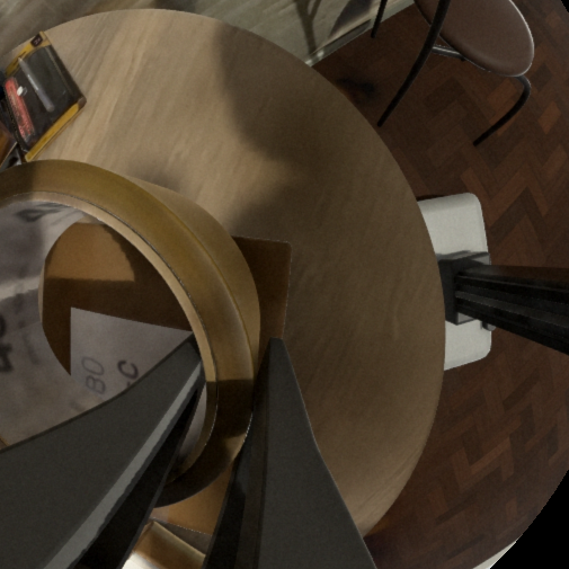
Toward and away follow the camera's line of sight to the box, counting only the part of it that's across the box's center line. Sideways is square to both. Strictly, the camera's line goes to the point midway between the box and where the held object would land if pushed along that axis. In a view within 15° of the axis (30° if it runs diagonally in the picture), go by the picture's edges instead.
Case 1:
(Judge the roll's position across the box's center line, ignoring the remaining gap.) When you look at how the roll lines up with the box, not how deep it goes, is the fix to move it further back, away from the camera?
Yes

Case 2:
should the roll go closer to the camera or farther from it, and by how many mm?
farther from the camera, 29.5 mm

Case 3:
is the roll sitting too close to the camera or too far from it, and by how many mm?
too close to the camera, 29.5 mm

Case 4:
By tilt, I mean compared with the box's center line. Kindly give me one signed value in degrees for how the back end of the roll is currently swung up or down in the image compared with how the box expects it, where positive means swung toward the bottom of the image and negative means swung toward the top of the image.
+7.7°

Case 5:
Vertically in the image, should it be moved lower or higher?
Lower
